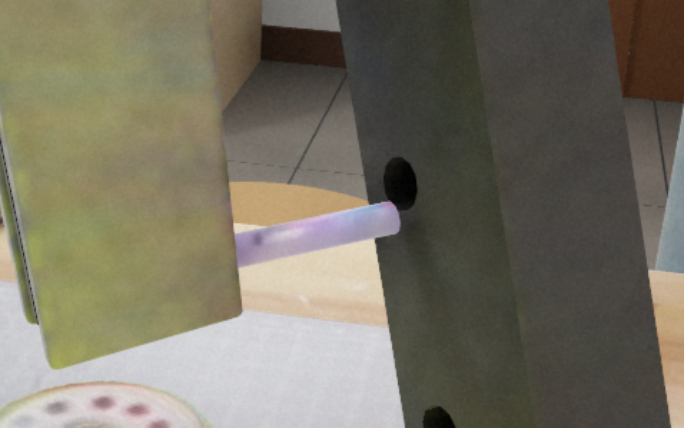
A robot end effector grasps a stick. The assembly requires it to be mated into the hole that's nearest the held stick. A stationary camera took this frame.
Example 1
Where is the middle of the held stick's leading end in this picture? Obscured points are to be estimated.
(392,217)
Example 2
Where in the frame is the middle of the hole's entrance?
(400,184)
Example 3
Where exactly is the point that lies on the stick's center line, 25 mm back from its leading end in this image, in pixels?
(248,249)
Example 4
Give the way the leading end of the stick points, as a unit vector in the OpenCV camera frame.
[0.92, -0.20, 0.34]
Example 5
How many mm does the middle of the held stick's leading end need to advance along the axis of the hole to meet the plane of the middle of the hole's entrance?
2.8 mm
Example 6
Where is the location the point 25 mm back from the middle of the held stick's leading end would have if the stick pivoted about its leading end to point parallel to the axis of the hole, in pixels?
(259,246)
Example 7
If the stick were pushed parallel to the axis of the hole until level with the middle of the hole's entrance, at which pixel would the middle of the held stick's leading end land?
(406,214)
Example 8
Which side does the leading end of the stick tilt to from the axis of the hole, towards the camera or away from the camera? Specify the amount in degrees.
Towards, 10.4 deg
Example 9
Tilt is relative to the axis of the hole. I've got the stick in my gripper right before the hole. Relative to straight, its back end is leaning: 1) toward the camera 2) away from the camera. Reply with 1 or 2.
2
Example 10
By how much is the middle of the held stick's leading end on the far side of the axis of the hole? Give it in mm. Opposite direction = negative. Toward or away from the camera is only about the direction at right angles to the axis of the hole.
-0.1
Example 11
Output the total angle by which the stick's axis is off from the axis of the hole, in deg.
10.4 deg
